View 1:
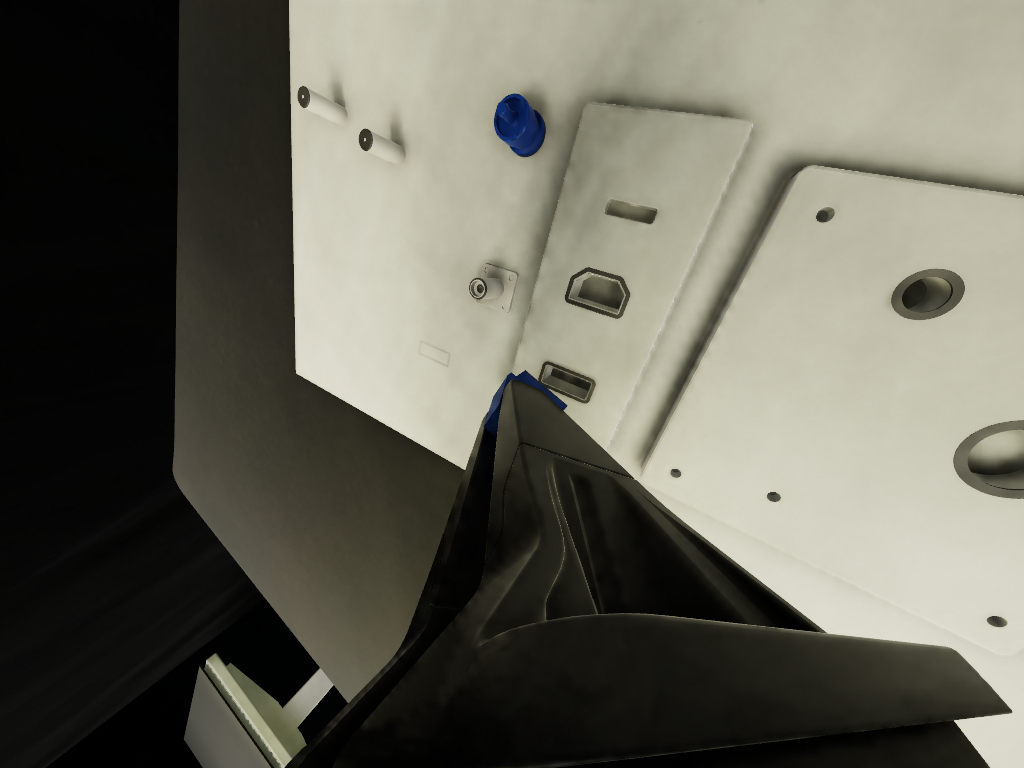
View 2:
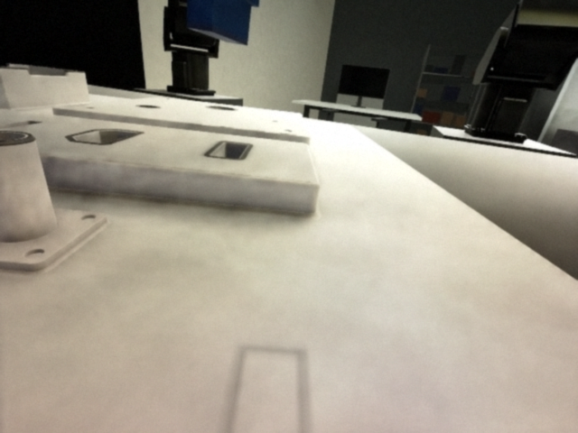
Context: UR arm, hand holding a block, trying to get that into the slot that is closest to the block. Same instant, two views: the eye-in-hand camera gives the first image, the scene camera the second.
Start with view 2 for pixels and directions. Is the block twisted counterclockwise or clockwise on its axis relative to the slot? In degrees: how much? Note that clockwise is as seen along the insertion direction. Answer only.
Clockwise, 18 degrees
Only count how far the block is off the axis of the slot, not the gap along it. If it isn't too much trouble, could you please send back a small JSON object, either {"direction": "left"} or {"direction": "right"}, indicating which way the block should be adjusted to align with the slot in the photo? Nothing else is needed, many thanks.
{"direction": "right"}
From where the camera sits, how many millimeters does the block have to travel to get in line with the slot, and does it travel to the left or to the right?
3.5 mm, to the right
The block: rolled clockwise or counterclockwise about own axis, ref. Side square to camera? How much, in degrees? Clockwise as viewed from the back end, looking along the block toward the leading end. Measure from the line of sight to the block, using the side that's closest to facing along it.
Clockwise, 31 degrees
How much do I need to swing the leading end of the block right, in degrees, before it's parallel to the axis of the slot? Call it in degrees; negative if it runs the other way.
4
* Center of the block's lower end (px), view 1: x=540, y=394
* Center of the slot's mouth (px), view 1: x=565, y=382
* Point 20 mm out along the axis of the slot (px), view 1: x=549, y=396
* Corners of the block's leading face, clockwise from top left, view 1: x=525, y=369, x=567, y=405, x=556, y=419, x=515, y=384
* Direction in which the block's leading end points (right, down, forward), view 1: [0.46, -0.32, 0.83]
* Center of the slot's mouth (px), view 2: x=231, y=149
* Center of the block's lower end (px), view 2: x=220, y=37
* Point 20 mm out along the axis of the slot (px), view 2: x=232, y=75
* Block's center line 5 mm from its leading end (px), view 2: x=221, y=14
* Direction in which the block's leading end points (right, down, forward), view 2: [-0.17, 0.89, 0.42]
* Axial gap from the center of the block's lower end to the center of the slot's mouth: 28.4 mm
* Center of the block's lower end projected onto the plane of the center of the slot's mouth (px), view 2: x=219, y=148
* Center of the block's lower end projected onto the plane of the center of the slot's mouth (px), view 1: x=565, y=374
